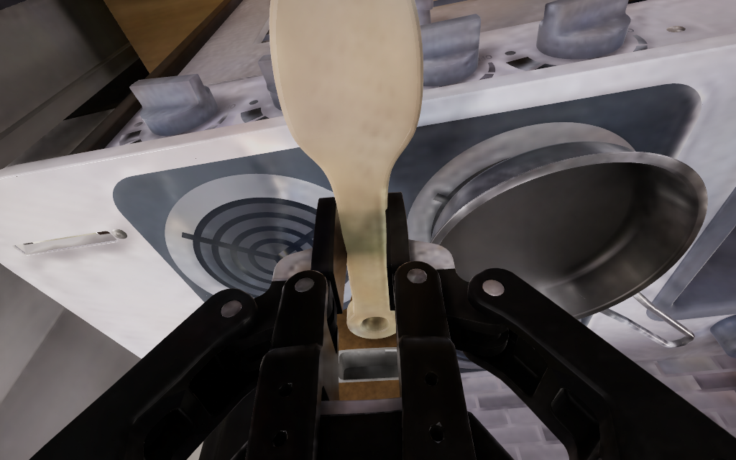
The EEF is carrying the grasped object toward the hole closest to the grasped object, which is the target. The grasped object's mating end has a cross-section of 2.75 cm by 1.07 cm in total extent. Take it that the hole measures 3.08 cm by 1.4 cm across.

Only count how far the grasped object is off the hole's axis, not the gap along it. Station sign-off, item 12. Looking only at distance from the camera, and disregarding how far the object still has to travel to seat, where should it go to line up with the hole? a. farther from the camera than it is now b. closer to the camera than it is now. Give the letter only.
b

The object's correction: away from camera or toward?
Toward the camera.

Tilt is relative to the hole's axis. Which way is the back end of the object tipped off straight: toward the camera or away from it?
The back end is tipped away from the camera.

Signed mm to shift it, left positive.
5.1 mm

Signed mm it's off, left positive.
-5.1 mm

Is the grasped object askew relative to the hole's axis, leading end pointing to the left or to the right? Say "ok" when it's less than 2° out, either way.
ok
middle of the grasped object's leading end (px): (376, 331)
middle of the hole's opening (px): (370, 364)
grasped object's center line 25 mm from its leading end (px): (373, 302)
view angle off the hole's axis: 23.7°
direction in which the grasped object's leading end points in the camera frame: [0.07, 0.74, 0.67]
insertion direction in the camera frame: [0.07, 0.70, 0.71]
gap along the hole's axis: 0.8 mm
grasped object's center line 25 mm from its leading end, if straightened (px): (373, 304)
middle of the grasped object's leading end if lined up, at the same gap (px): (370, 363)
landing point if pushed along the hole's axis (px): (376, 332)
